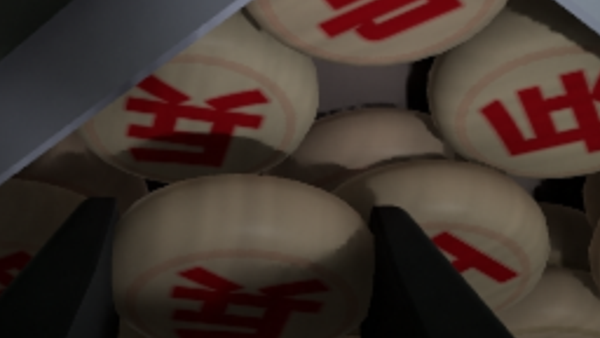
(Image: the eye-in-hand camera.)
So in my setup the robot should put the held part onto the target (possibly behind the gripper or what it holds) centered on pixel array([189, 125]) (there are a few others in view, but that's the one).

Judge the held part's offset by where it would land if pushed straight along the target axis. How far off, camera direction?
2.4 mm too far from the camera.

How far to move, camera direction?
2.4 mm toward the camera.

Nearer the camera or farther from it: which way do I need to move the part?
Nearer the camera.

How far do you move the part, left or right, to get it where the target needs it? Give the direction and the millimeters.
5.7 mm left
